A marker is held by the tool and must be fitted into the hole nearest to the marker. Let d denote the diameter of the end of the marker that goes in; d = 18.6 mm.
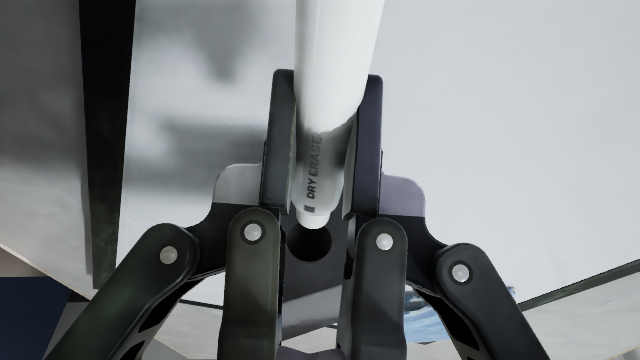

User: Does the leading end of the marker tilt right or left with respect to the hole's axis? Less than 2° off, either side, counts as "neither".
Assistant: neither
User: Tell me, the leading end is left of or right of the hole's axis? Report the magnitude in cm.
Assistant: 0.0 cm
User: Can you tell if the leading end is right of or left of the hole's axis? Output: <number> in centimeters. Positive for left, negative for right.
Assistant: 0.0
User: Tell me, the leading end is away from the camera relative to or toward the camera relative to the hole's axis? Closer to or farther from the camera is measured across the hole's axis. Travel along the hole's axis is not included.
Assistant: toward
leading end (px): (312, 215)
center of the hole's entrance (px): (309, 240)
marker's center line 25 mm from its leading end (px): (317, 178)
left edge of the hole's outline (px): (286, 238)
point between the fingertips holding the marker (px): (326, 88)
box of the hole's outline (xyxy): [286, 220, 331, 261]
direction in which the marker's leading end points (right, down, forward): [-0.08, 0.59, 0.80]
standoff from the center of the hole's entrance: 2.5 cm
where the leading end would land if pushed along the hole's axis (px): (310, 244)
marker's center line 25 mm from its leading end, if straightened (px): (316, 177)
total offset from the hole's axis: 0.2 cm
